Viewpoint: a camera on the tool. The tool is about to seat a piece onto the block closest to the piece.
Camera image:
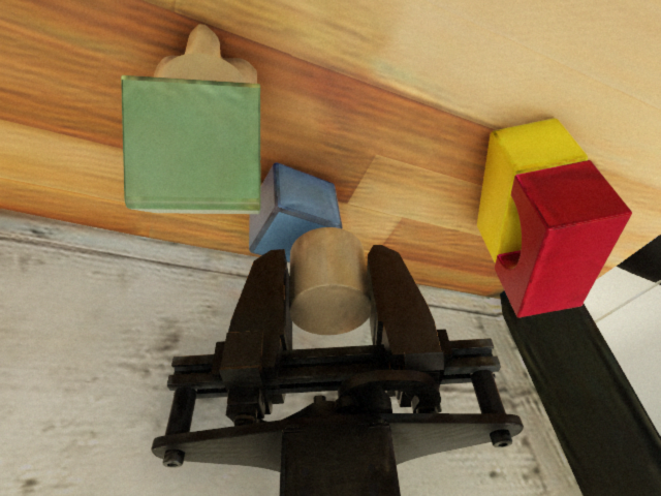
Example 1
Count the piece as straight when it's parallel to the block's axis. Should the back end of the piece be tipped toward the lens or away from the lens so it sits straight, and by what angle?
Away from the lens, 5°
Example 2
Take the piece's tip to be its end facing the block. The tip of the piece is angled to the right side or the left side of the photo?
It is angled to the right side.
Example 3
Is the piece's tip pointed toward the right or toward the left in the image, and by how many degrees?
Toward the right, 4°
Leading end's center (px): (327, 253)
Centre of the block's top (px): (295, 241)
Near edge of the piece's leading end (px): (325, 226)
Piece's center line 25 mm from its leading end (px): (330, 303)
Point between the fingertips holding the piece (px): (327, 264)
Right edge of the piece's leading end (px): (363, 251)
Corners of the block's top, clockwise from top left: (275, 207), (343, 228), (311, 269), (248, 253)
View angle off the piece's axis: 45 degrees
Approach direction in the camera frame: [-0.12, -0.75, 0.65]
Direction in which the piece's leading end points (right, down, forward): [-0.05, -0.70, 0.71]
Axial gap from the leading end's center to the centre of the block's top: 10 mm
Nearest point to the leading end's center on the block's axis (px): (296, 259)
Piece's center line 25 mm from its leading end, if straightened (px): (334, 306)
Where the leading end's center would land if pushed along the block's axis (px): (324, 235)
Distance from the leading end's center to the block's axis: 12 mm
